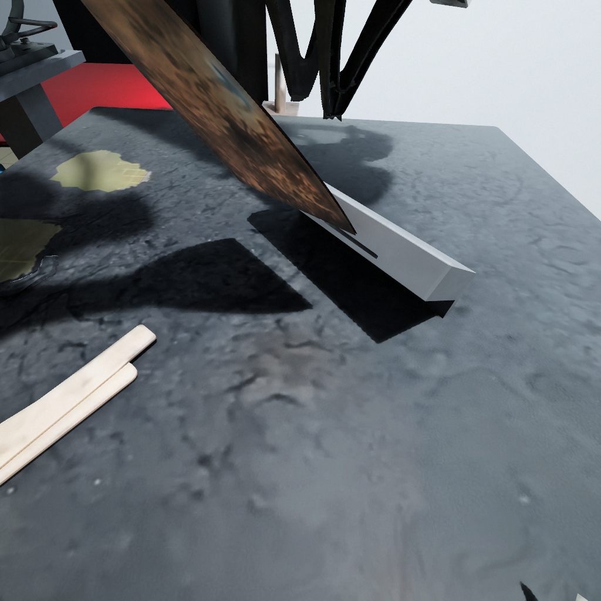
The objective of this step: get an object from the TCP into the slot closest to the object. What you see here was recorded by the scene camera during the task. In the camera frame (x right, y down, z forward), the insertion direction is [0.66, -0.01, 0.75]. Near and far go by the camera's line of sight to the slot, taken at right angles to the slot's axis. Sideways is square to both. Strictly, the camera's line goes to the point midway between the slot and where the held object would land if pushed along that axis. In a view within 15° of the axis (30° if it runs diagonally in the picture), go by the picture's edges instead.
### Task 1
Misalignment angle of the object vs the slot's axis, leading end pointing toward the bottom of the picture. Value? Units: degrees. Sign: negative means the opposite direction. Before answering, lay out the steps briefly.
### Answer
Leading end at (290, 204)
50 mm back along its center line: (206, 108)
If it were straight, that would be at (180, 167)
The difference has a component of 65.3 px toward the top of the picture
At about 3.53 px/mm, that's 65.3 / 3.53 = 18.5 mm
Its tail end leans asin(18.5 / 50) = 22° that way, so its leading end points toward the bottom of the picture
Final answer: 22
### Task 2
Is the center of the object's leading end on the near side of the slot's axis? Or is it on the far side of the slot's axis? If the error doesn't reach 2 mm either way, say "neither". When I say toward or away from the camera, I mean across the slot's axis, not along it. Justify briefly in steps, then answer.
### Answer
Leading end at (290, 204), slot at (317, 214)
Gap along the axis ≈ 15.7 mm
Pushed straight in, it lands at (312, 212)
Its miss has a component of 5.4 px to the far side
Scale that way ≈ 1.58 px/mm
Offset = 5.4 / 1.58 = 3.4 mm
Final answer: Far side
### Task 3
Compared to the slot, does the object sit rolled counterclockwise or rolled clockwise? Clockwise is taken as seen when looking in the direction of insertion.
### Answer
Counterclockwise
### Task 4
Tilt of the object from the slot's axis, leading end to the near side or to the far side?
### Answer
Far side
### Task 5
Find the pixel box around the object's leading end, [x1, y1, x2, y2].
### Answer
[241, 183, 357, 234]
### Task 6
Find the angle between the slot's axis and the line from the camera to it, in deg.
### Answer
40 degrees
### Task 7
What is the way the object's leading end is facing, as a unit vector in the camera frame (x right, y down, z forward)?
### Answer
[0.47, 0.31, 0.83]
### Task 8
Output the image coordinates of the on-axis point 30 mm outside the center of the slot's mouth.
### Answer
(270, 199)
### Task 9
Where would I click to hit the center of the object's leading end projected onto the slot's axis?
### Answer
(294, 207)
